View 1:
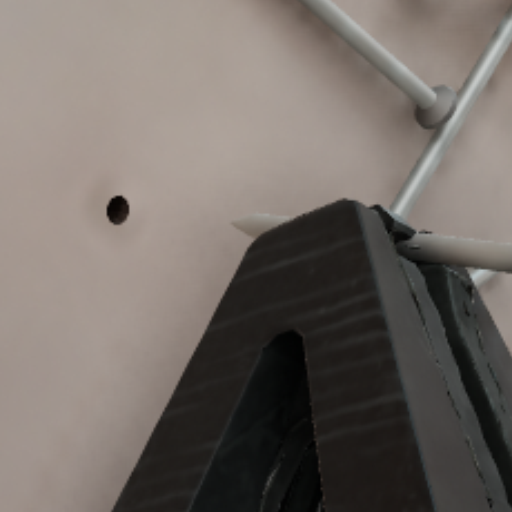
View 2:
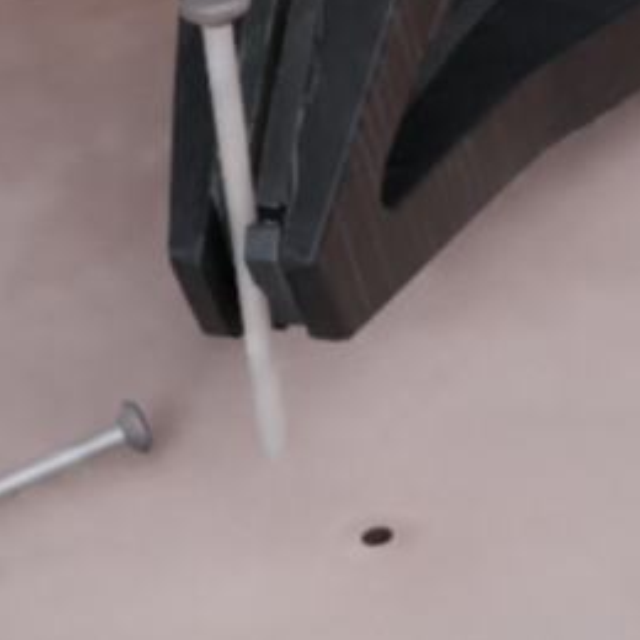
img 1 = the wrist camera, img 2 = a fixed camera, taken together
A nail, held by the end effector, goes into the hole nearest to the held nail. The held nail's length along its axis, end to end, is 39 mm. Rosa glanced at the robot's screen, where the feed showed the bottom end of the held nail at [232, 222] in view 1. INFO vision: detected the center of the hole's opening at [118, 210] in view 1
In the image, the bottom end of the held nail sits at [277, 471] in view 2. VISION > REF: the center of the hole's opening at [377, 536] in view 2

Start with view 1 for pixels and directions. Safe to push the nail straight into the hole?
Not yet. Swing the nail's back end 5° away from the camera, pivoting on its leading end. Move the nail 6 mm towards the camera. Then push it straight in.
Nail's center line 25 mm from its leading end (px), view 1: [455, 251]
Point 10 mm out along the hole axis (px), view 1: [199, 219]
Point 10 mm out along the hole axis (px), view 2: [353, 427]
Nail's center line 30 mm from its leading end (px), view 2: [228, 109]
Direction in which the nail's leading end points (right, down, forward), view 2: [0.12, 0.86, 0.49]
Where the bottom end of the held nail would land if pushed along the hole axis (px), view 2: [295, 547]
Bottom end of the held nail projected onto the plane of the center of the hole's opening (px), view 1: [175, 216]
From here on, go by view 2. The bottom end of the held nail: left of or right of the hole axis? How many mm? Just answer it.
Left, 6 mm
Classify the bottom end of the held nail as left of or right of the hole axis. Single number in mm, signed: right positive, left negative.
-6
